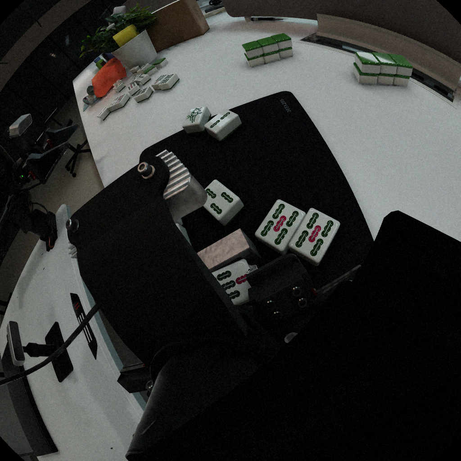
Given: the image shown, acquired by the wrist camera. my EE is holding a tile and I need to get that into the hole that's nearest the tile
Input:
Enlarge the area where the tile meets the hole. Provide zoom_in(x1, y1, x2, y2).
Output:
zoom_in(160, 230, 260, 330)
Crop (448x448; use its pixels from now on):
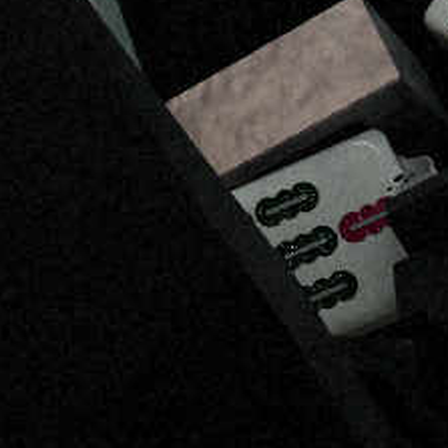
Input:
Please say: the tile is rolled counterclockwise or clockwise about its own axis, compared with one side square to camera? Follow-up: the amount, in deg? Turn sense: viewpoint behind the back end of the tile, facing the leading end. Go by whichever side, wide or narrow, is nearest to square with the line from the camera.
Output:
counterclockwise, 4°
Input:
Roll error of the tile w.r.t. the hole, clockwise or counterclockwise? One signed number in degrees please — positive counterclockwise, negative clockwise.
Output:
-13
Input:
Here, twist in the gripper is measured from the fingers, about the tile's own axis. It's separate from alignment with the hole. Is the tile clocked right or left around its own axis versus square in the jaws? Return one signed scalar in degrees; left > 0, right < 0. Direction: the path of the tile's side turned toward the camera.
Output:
-12
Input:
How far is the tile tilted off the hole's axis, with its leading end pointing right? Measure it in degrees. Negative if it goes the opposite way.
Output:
0
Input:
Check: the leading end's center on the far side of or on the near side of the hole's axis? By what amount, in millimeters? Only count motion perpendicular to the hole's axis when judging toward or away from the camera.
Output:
near side, 5.5 mm
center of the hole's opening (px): (278, 184)
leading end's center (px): (281, 183)
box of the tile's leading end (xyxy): [166, 122, 385, 237]
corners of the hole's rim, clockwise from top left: (159, 225), (357, 118), (391, 142), (211, 238)
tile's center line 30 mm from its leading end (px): (340, 322)
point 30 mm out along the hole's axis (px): (336, 318)
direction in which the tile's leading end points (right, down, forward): [-0.38, -0.81, 0.44]
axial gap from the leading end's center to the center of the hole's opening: 1.9 mm
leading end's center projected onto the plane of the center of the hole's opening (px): (277, 175)
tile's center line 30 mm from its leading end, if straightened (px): (341, 322)
